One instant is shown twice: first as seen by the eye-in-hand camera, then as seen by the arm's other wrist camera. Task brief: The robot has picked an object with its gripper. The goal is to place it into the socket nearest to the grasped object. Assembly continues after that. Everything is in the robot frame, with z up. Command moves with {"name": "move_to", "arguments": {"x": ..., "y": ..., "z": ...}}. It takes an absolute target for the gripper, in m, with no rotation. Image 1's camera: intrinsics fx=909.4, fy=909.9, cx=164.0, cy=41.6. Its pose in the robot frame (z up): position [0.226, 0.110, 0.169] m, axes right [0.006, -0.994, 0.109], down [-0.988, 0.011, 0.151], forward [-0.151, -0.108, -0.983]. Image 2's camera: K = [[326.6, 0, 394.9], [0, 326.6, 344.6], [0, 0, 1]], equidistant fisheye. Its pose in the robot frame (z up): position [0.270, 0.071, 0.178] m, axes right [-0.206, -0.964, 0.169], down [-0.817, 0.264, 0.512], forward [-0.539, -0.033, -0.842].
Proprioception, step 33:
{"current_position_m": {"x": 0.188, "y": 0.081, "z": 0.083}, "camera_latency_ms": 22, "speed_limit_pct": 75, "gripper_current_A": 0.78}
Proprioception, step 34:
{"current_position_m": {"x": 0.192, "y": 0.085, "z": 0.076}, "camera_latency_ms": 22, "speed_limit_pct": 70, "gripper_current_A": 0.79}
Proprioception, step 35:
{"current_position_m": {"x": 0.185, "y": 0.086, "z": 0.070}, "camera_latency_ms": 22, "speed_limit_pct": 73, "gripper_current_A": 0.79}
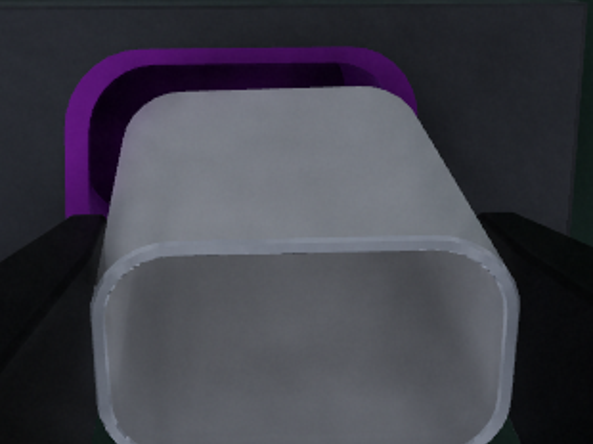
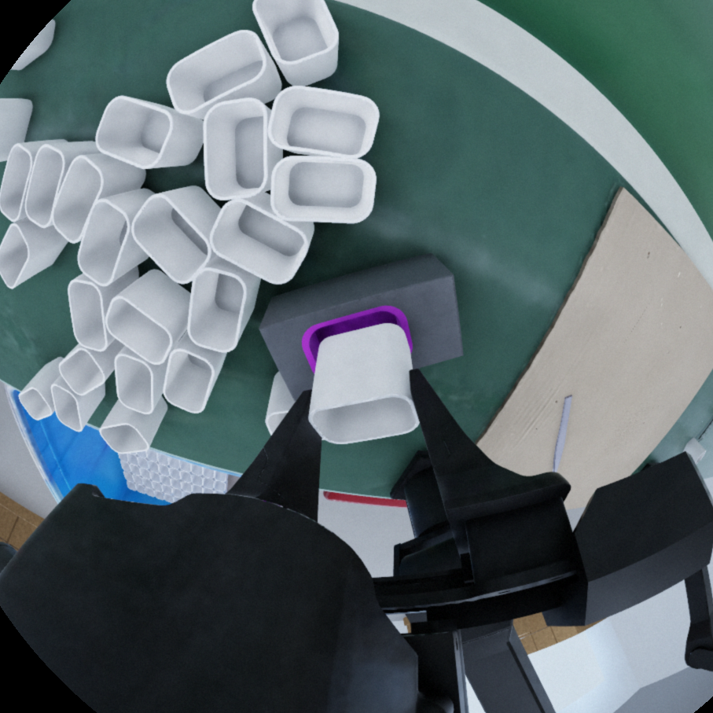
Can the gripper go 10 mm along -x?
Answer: {"name": "move_to", "arguments": {"x": 0.175, "y": 0.086, "z": 0.070}}
